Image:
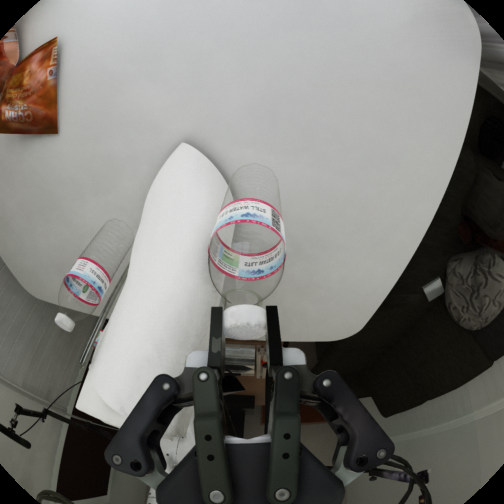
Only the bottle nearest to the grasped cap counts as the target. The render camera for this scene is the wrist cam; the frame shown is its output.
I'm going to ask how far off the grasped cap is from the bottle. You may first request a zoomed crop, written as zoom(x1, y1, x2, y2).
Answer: zoom(180, 260, 280, 360)
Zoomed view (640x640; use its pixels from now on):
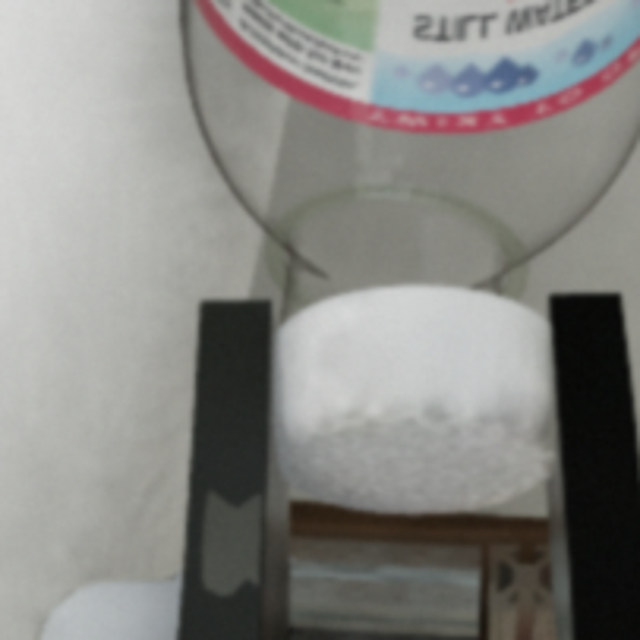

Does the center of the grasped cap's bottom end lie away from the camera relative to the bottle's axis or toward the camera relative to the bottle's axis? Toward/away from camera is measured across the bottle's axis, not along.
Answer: toward

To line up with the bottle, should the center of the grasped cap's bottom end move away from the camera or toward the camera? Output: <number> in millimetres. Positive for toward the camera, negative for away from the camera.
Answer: -7.0

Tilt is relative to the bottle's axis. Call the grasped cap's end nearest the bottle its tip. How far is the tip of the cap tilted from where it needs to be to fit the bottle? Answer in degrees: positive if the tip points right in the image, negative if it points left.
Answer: -5°

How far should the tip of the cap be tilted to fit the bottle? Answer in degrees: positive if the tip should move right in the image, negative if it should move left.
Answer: +5°

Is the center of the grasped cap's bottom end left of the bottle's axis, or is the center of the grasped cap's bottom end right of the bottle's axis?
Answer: right

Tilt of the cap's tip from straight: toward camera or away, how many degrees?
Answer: Toward, 5°

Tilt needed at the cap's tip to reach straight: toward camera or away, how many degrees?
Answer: Away, 5°

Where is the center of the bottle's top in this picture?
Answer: (387, 351)

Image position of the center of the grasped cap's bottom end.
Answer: (416, 354)

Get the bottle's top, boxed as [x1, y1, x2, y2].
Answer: [278, 289, 498, 406]

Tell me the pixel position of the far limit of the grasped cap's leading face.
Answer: (408, 415)

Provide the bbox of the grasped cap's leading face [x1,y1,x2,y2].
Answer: [266, 282, 564, 415]

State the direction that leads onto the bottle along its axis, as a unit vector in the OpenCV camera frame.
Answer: [0.05, -0.67, 0.74]

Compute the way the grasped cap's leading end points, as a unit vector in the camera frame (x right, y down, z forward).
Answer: [-0.03, -0.74, 0.68]

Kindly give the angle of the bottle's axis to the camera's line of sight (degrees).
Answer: 58°

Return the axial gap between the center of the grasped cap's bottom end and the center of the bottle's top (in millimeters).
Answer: 4.4 mm

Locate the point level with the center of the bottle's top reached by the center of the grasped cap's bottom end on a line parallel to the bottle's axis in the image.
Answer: (419, 317)
